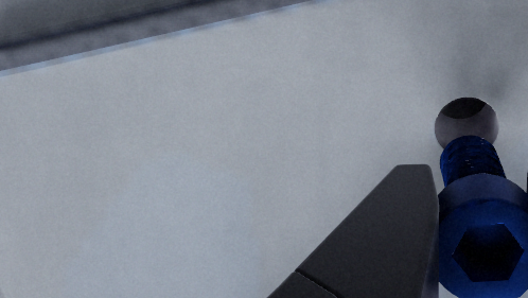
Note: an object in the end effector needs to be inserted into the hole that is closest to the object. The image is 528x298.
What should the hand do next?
Tilt the object's back end 5° away from the camera, pivoting on its leading end. Move the object 0.0005 m right and 0.0016 m toward the camera. Then push it straight in.
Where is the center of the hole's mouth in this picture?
(466,127)
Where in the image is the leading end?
(469,161)
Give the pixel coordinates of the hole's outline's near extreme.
(461,98)
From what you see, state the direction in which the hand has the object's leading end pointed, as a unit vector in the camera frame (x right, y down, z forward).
[-0.01, -0.29, 0.96]
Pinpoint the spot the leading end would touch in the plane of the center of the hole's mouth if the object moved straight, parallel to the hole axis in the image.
(464,138)
